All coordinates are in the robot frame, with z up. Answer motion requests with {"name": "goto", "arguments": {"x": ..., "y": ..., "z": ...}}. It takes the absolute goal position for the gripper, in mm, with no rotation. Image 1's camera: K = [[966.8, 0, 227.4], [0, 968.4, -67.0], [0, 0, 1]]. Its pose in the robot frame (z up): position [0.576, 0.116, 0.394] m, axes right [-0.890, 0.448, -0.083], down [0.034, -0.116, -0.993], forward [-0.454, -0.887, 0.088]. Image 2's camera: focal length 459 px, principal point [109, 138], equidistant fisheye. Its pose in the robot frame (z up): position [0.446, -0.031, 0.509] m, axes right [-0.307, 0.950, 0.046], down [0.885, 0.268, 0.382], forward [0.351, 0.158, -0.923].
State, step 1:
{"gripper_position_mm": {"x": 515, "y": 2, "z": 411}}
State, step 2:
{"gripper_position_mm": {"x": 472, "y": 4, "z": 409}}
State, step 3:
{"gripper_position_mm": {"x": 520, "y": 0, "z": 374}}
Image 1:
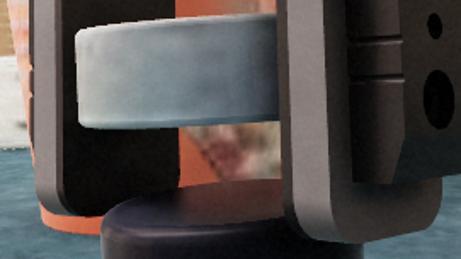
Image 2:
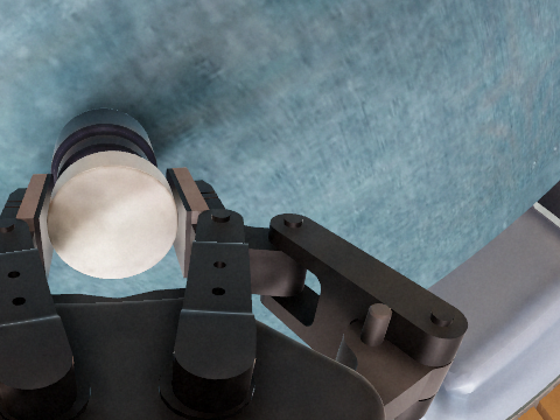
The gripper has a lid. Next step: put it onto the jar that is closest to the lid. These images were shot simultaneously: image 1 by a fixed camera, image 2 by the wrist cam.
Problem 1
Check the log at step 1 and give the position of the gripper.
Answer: {"x": 515, "y": 2, "z": 411}
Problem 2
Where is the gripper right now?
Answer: {"x": 520, "y": 0, "z": 374}
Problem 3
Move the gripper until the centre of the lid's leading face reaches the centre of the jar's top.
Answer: {"name": "goto", "arguments": {"x": 521, "y": -1, "z": 363}}
